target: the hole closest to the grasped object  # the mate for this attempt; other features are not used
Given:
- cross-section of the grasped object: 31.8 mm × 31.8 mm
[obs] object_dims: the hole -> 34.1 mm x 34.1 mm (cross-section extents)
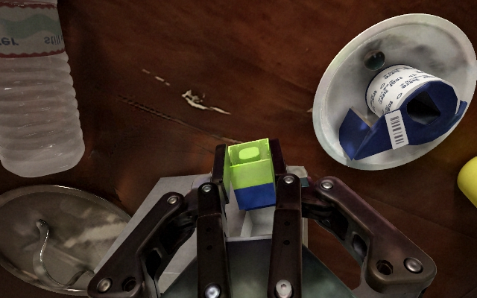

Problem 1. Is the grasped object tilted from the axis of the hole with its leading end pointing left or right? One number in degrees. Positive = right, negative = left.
-1
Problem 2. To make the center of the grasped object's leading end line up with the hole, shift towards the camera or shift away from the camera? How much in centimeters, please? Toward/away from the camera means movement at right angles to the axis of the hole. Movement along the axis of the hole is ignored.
Towards, 1.92 cm
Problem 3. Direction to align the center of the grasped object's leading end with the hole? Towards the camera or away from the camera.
Towards
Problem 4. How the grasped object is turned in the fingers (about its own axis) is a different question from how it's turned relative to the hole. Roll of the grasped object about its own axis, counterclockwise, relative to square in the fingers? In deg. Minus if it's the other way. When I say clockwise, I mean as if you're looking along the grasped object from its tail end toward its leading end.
2
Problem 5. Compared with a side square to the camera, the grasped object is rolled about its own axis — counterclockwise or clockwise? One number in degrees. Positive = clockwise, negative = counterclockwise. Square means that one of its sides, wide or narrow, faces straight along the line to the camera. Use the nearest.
5
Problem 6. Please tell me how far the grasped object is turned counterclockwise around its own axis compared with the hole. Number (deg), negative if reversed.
12
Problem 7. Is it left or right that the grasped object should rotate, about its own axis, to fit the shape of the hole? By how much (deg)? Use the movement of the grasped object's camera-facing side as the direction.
Left, 12 deg
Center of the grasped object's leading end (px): [259, 197]
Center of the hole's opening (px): [265, 222]
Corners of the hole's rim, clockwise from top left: [247, 207], [289, 205], [286, 240], [239, 240]
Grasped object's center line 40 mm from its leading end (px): [249, 155]
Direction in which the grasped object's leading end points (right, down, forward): [0.23, 0.86, 0.46]
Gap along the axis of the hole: 0.86 cm
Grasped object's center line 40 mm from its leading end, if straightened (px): [248, 155]
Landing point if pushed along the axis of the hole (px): [262, 205]
